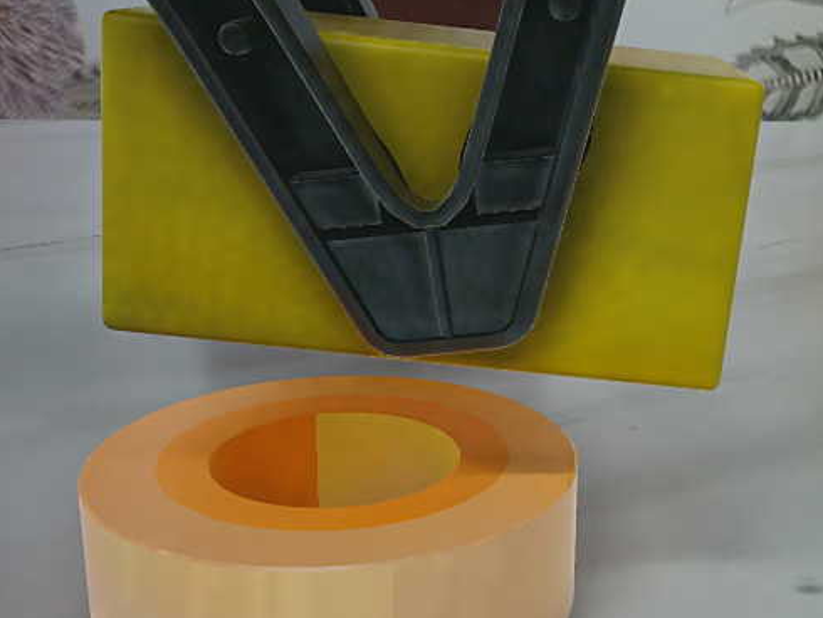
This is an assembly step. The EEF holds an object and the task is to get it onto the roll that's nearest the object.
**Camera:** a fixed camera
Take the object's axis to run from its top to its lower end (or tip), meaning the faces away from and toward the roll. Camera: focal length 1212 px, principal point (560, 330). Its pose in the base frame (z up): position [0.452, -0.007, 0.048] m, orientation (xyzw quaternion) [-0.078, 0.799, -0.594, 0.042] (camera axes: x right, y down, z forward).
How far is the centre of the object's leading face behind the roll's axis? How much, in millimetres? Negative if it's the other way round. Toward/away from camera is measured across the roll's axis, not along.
0.8
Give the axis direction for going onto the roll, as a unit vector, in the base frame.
[0.00, 0.00, -1.00]
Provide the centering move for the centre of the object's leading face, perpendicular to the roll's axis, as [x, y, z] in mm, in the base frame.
[9.1, 3.8, 0.0]
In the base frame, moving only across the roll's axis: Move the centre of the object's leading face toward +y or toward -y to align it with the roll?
+y
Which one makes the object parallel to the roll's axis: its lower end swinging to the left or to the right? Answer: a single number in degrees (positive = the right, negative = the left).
5
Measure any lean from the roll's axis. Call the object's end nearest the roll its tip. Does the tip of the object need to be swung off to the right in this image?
Yes.
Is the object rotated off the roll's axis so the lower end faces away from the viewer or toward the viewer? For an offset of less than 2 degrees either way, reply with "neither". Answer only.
neither
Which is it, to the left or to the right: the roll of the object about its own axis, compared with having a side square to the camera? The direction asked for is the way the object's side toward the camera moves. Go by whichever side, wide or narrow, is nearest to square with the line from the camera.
Left
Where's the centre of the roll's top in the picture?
(336, 453)
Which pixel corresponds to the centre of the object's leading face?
(428, 318)
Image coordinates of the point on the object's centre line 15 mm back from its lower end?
(439, 177)
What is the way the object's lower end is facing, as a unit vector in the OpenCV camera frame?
[-0.11, 0.95, 0.29]
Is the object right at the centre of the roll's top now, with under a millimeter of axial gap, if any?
No
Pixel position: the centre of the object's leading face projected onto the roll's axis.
(332, 322)
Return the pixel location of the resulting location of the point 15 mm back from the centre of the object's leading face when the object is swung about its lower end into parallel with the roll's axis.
(427, 176)
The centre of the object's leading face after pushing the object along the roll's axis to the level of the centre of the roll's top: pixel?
(429, 447)
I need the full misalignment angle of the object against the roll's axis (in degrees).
5 degrees
